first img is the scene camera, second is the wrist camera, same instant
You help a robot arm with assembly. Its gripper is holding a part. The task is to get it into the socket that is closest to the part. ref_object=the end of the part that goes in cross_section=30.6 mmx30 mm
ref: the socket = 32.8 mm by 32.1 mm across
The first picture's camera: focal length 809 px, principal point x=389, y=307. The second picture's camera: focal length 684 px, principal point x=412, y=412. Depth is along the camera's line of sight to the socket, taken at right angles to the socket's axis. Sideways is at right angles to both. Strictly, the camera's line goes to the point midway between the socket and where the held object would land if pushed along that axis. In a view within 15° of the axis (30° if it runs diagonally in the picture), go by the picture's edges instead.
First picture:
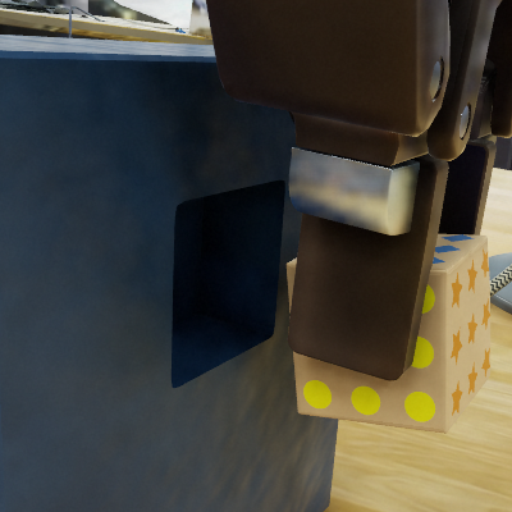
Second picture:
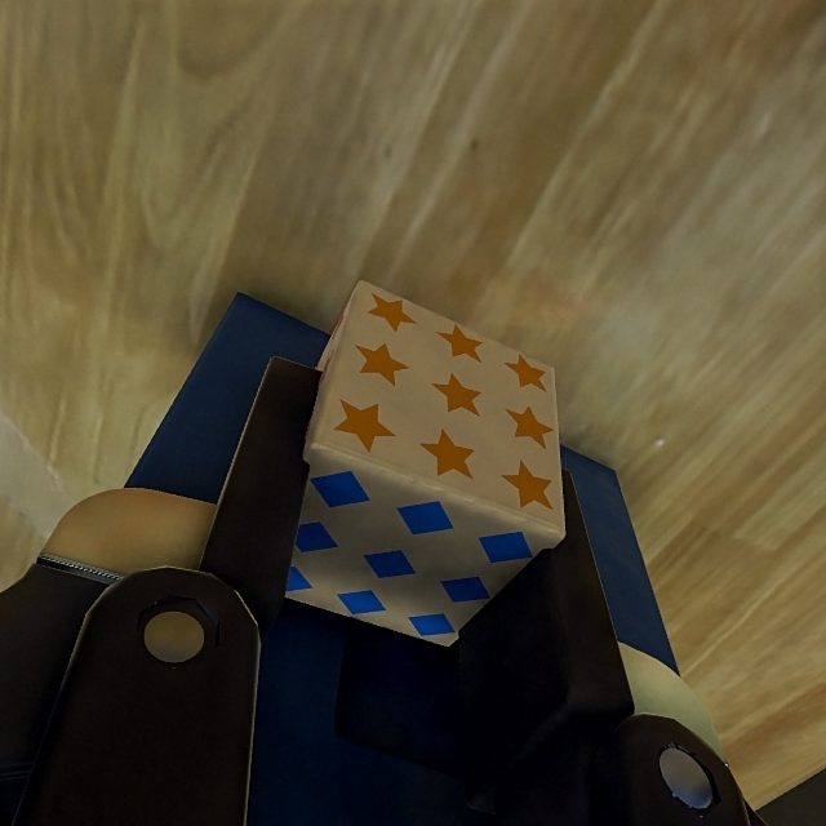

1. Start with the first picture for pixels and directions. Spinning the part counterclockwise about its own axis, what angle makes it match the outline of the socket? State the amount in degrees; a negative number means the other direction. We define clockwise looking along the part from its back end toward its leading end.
-1
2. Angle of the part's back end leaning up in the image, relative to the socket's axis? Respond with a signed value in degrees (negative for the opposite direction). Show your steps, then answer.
Leading end at x=322, y=316
30 mm back along its center line: x=468, y=329
If it were straight, that would be at x=464, y=355
The difference has a component of 26.1 px up in the image
At about 5.39 px/mm, that's 26.1 / 5.39 = 4.8 mm
Its back end leans asin(4.8 / 30) = 9° that way, so its leading end points down in the image
Answer: 9
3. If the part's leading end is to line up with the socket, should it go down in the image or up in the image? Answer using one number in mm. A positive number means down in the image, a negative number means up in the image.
-2.5
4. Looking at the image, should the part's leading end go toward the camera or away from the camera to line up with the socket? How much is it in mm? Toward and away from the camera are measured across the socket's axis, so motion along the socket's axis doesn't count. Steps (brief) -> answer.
The first picture: leading end at x=322, y=316, socket at x=231, y=278
The second picture: leading end at x=361, y=530, socket at x=446, y=665
Let g be the gap along the axis, d the offset away from the first picture's camera, and s the offset downward in the first picture
s ≈ 2.5 mm
In the first picture it looks 19.1 mm out along the axis: 0.85 g + 0.53 d - 0.01 s = 19.1
In the second picture it looks -21.9 mm across the axis (right is positive): -0.97 d - 0.23 s = -21.9
Solving: g = 8.8 mm, d = 22.0 mm
Answer: toward, 22.0 mm
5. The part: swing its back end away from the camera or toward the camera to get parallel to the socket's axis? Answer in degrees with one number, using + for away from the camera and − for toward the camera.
1
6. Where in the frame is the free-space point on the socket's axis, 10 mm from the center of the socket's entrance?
x=279, y=291
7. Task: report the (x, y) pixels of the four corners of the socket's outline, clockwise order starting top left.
x=175, y=202, x=286, y=178, x=274, y=336, x=169, y=392
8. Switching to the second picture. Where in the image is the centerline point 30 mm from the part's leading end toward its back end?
x=456, y=400
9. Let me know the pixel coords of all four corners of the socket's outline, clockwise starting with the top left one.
x=358, y=546, x=528, y=614, x=551, y=807, x=331, y=736
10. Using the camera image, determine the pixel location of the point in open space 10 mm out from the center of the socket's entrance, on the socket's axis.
x=481, y=628
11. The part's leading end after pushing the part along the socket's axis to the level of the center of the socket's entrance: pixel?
x=337, y=566
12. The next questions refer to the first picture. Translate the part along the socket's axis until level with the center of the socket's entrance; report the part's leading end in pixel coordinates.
x=284, y=306
